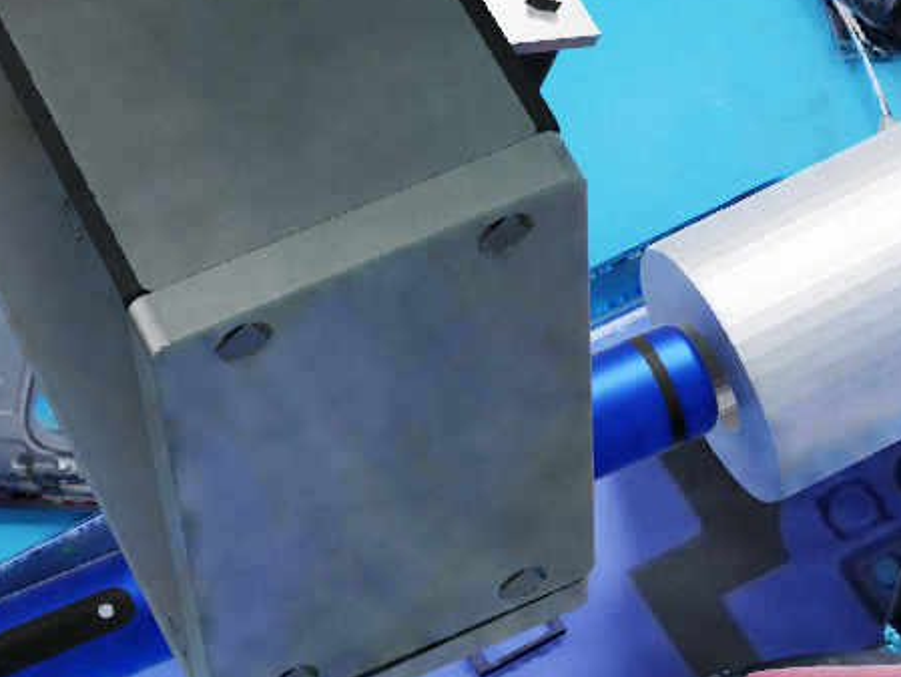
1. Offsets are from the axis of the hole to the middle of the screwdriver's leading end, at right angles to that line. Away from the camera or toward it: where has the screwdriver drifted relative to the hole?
Toward it
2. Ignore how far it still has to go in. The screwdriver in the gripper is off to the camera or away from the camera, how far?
To the camera, 7.6 mm.
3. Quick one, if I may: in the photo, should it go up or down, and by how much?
Down, 1.0 mm
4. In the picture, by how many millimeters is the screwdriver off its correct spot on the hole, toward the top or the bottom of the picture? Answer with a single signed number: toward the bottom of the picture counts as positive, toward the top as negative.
-1.0 mm
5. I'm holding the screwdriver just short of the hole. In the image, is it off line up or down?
up
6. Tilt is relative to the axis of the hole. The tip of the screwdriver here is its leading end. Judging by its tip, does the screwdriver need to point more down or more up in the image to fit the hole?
up
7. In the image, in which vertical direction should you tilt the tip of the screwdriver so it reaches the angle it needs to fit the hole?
Up
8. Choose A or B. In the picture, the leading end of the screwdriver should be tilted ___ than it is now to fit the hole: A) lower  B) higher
B
